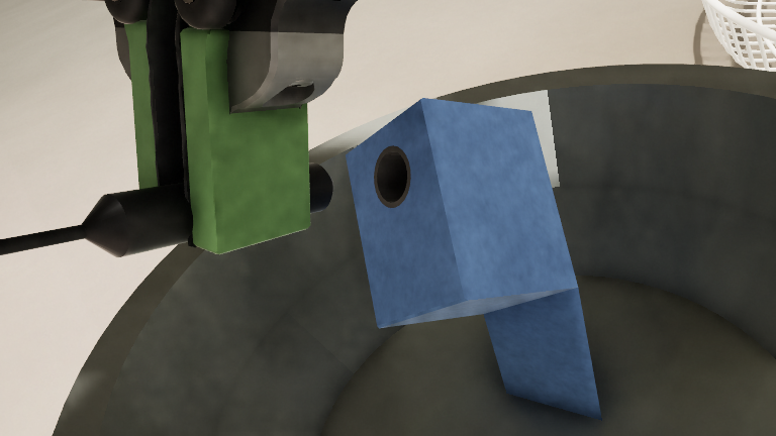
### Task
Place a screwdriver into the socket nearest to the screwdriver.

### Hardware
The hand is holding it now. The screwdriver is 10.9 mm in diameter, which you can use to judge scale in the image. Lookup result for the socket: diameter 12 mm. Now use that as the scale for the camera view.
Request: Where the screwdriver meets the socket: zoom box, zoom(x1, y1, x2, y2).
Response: zoom(270, 110, 430, 270)
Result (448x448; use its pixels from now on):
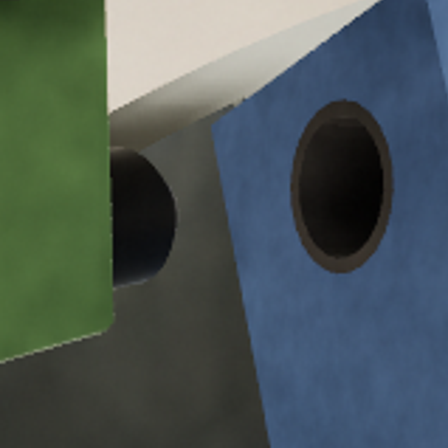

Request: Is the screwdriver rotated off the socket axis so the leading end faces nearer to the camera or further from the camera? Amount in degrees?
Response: further, 14°

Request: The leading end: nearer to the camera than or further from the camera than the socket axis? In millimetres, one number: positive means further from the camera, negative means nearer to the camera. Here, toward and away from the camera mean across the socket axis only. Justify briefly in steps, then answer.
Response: Leading end at (152, 210), socket at (339, 186)
Gap along the axis ≈ 16.3 mm
Pushed straight in, it lands at (315, 213)
Its miss has a component of 23.7 px further from the camera
Scale that way ≈ 6.88 px/mm
Offset = 23.7 / 6.88 = 3.4 mm
So: 3.4

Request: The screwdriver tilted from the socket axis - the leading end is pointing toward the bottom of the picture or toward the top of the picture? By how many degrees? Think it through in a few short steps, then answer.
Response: Leading end at (152, 210)
10 mm back along its center line: (59, 228)
If it were straight, that would be at (40, 208)
The difference has a component of 19.1 px toward the bottom of the picture
At about 12.95 px/mm, that's 19.1 / 12.95 = 1.5 mm
Its back end leans asin(1.5 / 10) = 9° that way, so its leading end points toward the top of the picture
So: up, 9°
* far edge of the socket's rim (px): (298, 186)
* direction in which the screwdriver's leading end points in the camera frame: [0.64, -0.17, 0.75]
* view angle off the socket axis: 54°
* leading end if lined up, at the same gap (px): (174, 182)
